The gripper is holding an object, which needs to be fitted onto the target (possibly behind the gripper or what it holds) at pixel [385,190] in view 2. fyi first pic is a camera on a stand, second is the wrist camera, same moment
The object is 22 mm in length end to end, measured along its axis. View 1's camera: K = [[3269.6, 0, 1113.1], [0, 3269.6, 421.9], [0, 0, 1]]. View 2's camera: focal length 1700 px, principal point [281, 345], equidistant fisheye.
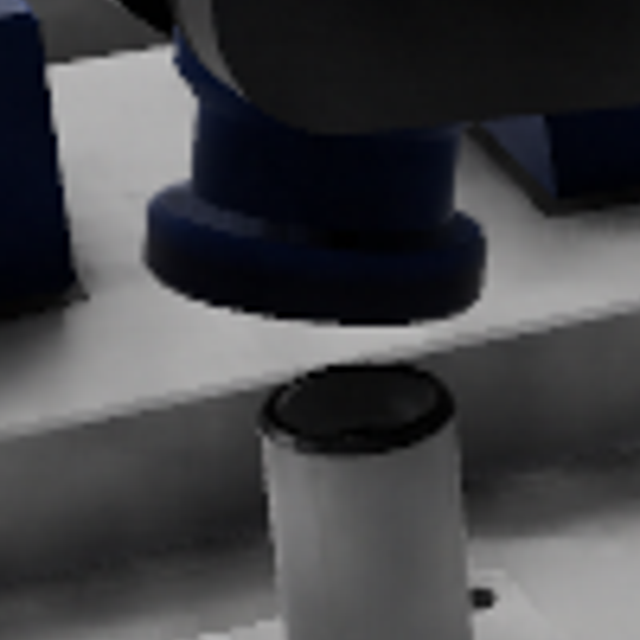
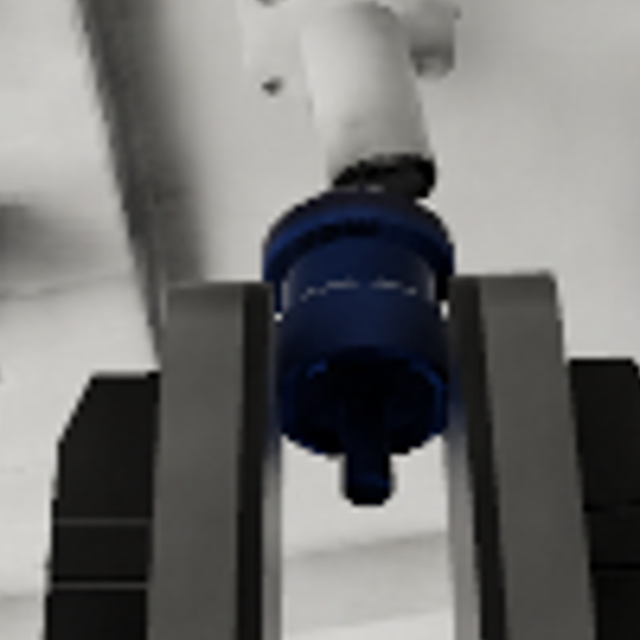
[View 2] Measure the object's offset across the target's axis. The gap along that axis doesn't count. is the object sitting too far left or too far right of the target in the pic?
too far left

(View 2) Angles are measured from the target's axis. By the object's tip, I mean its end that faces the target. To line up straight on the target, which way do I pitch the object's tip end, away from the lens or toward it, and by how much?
Toward the lens, 14°

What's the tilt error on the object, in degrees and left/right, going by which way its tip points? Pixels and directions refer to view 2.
6° right
